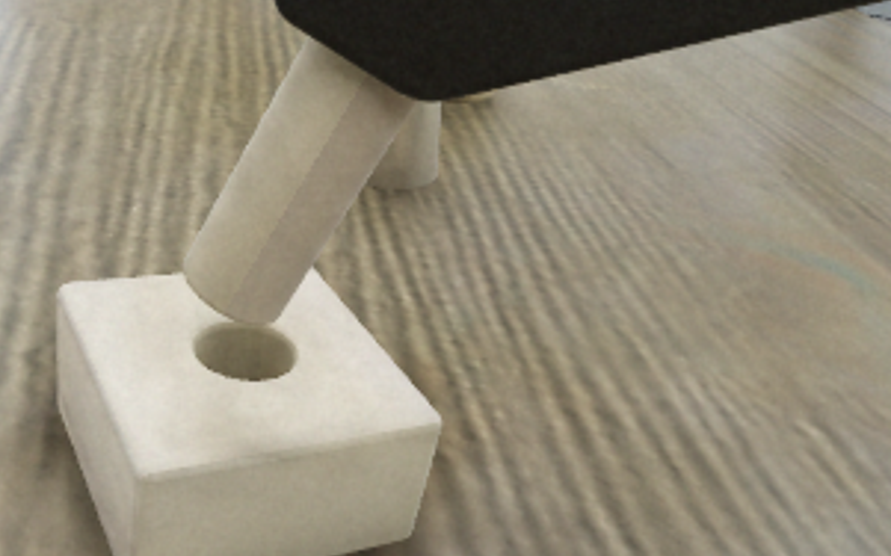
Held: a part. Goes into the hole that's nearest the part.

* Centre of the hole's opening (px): x=245, y=347
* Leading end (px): x=230, y=292
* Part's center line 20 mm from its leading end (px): x=359, y=79
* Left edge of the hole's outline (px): x=193, y=341
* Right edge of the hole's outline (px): x=297, y=353
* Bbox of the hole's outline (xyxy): [194, 320, 295, 377]
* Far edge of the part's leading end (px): x=233, y=266
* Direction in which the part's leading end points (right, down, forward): [-0.53, 0.71, 0.47]
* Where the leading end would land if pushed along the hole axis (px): x=217, y=402
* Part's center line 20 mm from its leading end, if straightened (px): x=258, y=42
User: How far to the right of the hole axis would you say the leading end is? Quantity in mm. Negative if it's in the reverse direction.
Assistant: -1.9
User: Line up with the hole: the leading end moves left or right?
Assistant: Right
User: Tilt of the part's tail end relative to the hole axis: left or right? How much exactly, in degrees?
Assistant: Right, 22 degrees
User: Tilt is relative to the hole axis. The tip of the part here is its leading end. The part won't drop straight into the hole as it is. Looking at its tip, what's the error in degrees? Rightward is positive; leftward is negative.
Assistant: -22°
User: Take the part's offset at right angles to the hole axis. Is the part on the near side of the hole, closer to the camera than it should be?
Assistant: Yes
